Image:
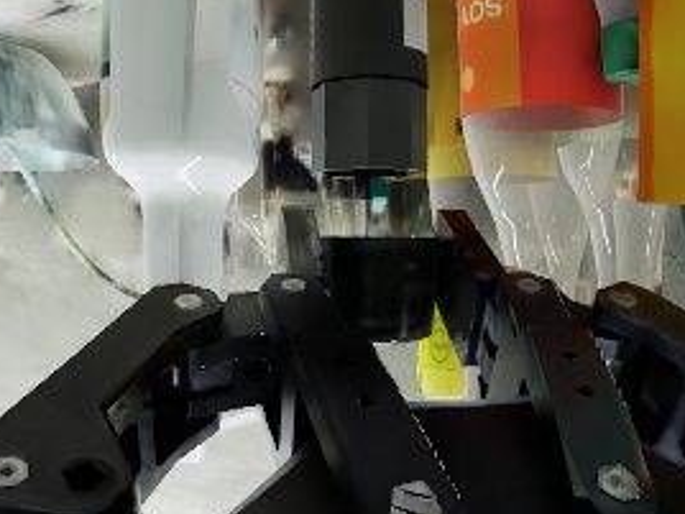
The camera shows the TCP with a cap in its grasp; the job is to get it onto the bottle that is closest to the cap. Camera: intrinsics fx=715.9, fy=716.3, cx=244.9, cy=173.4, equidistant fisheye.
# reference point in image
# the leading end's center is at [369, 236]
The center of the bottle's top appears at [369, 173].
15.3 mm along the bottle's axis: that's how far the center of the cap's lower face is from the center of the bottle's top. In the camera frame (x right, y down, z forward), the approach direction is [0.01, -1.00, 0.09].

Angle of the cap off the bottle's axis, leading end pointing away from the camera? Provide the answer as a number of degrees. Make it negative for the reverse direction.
-1
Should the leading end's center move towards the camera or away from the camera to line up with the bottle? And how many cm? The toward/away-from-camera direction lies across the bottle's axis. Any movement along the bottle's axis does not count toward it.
Hard to tell from this view: somewhere between 1.1 cm towards and 1.7 cm away. A closer look or another angle would help.
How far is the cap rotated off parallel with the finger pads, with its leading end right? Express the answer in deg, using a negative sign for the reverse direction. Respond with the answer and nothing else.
-1
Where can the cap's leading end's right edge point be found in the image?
[438, 236]
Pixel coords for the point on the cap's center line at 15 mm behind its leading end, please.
[368, 297]
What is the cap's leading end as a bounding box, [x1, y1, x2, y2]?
[301, 235, 436, 237]
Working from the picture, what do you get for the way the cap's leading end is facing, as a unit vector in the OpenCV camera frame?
[0.01, -1.00, 0.07]
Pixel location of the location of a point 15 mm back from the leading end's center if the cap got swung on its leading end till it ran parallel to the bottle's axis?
[368, 297]
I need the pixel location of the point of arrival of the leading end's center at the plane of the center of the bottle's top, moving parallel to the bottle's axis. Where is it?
[369, 173]
